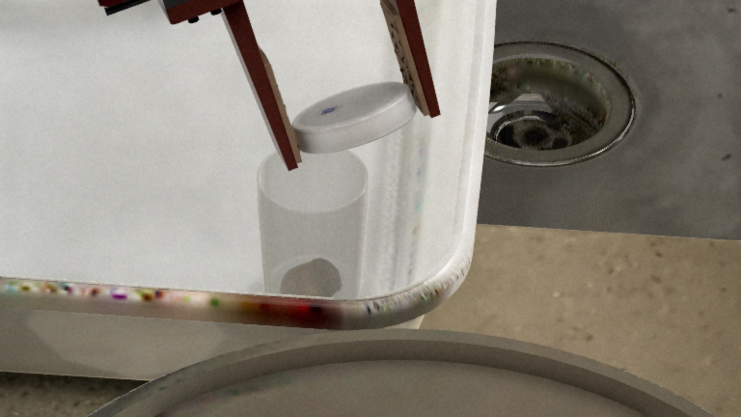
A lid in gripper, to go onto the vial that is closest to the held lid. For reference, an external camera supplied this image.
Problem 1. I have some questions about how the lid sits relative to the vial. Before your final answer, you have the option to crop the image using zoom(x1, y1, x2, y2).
zoom(210, 10, 520, 320)
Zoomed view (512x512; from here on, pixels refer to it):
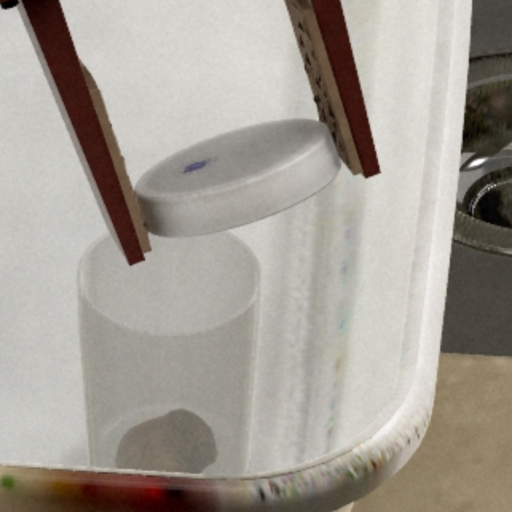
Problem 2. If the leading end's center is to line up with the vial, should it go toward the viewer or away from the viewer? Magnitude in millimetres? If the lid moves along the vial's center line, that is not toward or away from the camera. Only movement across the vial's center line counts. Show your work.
Leading end at x=243, y=196, vial at x=169, y=274
Gap along the axis ≈ 17.4 mm
Pushed straight on, it lands at x=242, y=259
Its miss has a component of 15.7 px away from the viewer
Scale that way ≈ 2.99 px/mm
Offset = 15.7 / 2.99 = 5.3 mm
Answer: toward, 5.3 mm
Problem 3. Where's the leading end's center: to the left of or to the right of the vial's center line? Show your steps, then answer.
Leading end at x=243, y=196, vial at x=169, y=274
Gap along the axis ≈ 17.4 mm
Pushed straight on, it lands at x=242, y=259
Its miss has a component of 72.6 px to the right
Scale that way ≈ 4.69 px/mm
Offset = 72.6 / 4.69 = 15.5 mm
Answer: right
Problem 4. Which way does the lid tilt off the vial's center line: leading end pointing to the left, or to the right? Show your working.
Leading end at x=243, y=196
10 mm back along its center line: x=228, y=152
If it were straight, that would be at x=243, y=159
The difference has a component of 15.0 px to the left
At about 4.76 px/mm, that's 15.0 / 4.76 = 3.2 mm
Its upper end leans asin(3.2 / 10) = 19° that way, so its leading end points to the right
Answer: right
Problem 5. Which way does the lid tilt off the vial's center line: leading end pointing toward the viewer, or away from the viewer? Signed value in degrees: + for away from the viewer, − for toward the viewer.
-22
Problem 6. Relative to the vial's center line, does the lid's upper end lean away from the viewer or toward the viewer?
away
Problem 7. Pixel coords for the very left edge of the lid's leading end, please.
x=144, y=226
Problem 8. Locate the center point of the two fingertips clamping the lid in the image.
x=241, y=197
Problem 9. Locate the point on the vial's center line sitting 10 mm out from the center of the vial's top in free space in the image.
x=169, y=238
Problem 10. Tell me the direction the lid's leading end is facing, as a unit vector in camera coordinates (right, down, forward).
[0.30, 0.90, 0.30]
